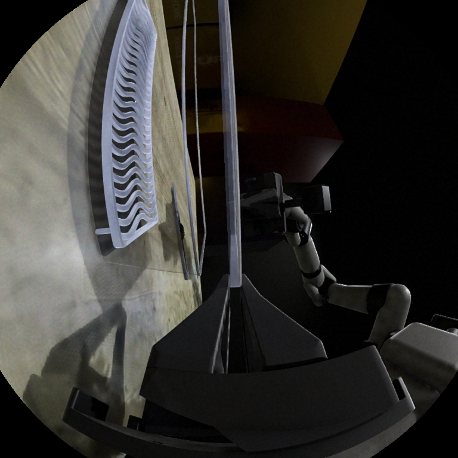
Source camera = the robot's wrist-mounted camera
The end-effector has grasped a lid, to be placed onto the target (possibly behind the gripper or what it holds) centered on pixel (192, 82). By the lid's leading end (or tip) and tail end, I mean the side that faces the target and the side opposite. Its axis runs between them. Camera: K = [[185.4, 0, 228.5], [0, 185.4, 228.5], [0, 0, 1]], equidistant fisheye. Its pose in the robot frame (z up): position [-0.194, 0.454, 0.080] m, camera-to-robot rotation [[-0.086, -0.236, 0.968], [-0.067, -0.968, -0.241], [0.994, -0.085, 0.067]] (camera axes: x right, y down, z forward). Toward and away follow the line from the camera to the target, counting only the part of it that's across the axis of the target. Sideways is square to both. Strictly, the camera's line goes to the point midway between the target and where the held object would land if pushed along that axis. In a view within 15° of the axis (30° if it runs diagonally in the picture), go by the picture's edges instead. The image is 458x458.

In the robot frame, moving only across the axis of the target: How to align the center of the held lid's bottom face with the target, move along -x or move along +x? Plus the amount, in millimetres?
+x, 4.2 mm
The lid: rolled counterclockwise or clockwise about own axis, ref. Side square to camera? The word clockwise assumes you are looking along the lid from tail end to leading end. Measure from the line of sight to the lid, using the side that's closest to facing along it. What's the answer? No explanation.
clockwise
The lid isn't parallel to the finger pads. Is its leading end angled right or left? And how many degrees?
Hard to tell from this view: probably between 110 degrees left and 81 degrees left. I'd look again from closer, or from another side.
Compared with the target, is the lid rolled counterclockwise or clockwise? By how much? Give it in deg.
counterclockwise, 1 degree
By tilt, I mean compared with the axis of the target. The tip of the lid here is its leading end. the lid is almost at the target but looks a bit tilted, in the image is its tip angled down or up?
its tip is angled down.
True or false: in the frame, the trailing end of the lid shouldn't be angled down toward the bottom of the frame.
False
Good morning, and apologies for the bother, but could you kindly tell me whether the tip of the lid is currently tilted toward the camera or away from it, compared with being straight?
Away
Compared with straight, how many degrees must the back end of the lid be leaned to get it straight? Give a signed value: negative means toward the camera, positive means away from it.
+5°
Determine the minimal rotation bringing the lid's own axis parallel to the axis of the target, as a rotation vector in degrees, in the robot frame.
[-2, 6, 0]
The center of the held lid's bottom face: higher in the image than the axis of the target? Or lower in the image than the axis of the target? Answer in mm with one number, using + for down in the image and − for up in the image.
-1.3
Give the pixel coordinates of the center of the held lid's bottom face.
(223, 78)
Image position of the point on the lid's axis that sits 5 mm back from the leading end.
(229, 78)
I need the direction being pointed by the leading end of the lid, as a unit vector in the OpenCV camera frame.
[-1.00, 0.04, 0.02]
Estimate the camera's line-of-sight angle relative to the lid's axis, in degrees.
89 degrees
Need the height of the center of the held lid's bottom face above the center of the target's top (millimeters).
24.6 mm
